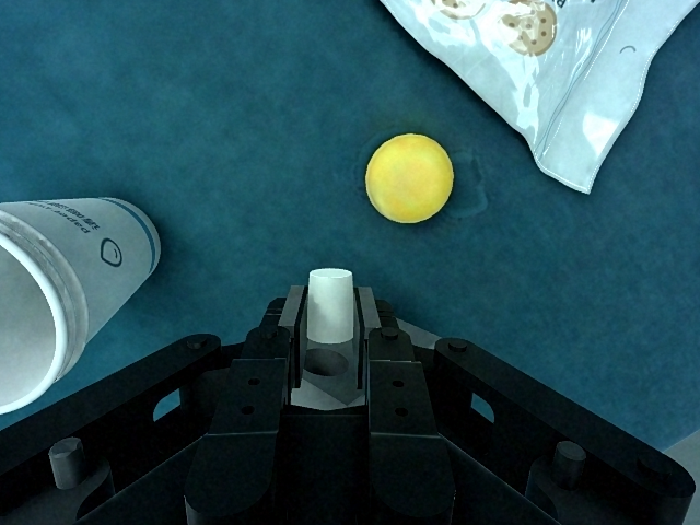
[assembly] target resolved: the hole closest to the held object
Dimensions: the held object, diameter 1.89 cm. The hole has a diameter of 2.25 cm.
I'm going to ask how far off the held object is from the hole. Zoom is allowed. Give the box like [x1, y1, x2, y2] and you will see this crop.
[210, 230, 450, 470]
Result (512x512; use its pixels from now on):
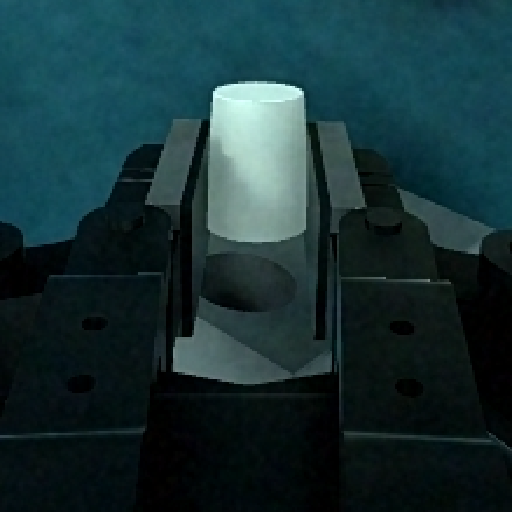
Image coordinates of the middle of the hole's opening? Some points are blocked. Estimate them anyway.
(243, 280)
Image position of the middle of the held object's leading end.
(257, 222)
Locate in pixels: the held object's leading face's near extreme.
(252, 243)
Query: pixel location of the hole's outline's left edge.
(188, 271)
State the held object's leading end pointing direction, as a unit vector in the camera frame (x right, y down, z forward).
[-0.02, 0.98, 0.19]
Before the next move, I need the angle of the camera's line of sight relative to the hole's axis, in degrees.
59 deg
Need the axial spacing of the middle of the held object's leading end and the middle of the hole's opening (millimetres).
21.2 mm
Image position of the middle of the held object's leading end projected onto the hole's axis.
(259, 187)
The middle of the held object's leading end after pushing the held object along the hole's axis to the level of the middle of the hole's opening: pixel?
(239, 323)
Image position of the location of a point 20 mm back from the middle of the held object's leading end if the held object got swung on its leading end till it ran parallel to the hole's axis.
(275, 120)
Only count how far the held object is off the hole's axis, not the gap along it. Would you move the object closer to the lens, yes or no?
No
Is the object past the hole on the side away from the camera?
No
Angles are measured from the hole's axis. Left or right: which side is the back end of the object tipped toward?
Left
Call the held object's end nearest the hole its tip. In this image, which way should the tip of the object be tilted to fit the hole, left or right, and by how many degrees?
Left, 9 degrees
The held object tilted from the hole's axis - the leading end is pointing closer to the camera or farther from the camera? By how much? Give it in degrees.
closer, 5 deg
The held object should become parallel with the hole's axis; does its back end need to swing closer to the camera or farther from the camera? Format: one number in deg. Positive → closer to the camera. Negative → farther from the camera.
5
